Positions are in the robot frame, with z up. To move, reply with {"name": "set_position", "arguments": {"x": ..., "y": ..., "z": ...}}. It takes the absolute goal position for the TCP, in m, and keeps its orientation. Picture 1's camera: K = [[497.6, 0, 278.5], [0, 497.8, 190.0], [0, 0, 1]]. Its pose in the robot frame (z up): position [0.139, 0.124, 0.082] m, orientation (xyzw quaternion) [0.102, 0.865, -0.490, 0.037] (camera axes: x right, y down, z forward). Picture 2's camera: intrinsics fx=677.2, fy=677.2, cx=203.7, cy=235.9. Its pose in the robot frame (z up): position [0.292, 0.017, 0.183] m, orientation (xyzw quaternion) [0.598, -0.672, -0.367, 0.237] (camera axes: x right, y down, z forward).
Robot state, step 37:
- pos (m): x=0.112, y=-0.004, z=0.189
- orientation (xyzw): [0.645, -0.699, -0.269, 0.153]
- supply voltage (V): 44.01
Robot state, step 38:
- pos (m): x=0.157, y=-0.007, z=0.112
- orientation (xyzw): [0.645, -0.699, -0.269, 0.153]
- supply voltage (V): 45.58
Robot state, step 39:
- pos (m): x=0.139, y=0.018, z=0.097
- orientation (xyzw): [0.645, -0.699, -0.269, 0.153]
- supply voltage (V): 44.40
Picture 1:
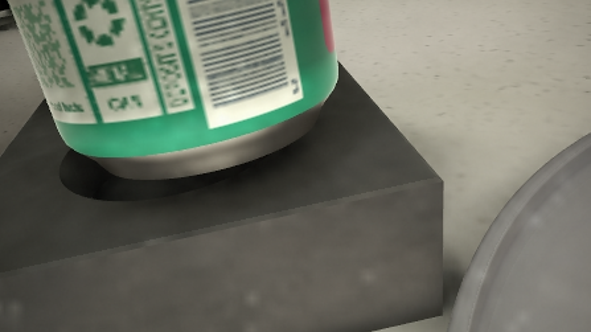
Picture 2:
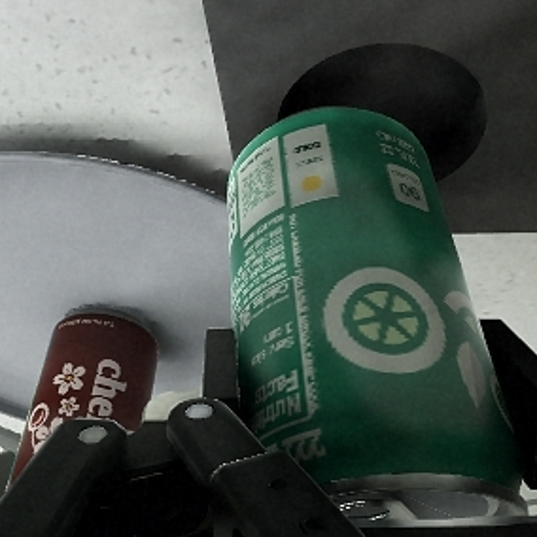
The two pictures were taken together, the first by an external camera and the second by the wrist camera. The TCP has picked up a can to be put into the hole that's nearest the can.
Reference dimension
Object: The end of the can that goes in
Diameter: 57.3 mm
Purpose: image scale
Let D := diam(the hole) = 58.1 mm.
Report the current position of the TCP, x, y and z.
x=0.139, y=0.018, z=0.097

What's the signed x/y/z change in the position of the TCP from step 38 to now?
x=-0.018, y=0.025, z=-0.015

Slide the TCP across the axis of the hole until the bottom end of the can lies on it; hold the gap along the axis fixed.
{"name": "set_position", "arguments": {"x": 0.148, "y": 0.002, "z": 0.097}}
